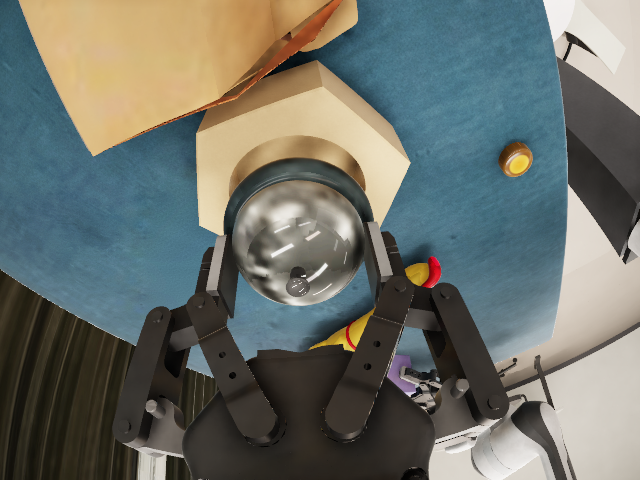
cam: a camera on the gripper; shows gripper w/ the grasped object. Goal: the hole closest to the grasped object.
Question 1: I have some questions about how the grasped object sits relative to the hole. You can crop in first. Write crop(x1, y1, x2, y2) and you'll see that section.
crop(120, 70, 470, 420)
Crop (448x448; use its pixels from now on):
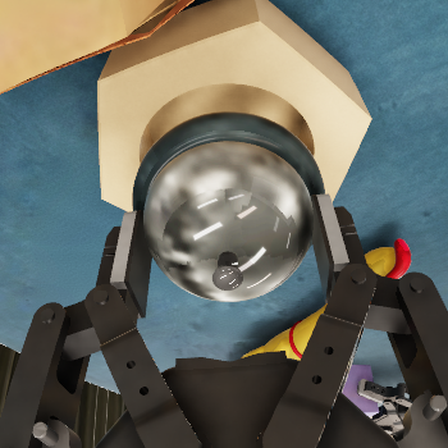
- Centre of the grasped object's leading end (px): x=228, y=205
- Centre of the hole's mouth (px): x=227, y=160
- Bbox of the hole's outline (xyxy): [139, 84, 314, 218]
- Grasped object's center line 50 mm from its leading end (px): x=228, y=275
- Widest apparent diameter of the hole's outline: 175 px
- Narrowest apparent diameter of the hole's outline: 134 px
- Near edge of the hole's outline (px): x=224, y=83
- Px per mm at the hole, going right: 2.1
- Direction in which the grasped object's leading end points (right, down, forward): [-0.05, -0.48, 0.88]
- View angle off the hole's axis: 40 deg
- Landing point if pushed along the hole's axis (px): x=227, y=160
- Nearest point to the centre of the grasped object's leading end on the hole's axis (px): x=228, y=204
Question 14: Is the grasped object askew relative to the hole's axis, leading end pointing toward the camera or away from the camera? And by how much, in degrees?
Away, 19 deg
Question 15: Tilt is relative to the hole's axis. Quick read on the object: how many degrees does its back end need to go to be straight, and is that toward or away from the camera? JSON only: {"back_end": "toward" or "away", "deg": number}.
{"back_end": "away", "deg": 19}
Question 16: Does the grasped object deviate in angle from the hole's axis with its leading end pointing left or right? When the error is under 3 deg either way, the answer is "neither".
neither
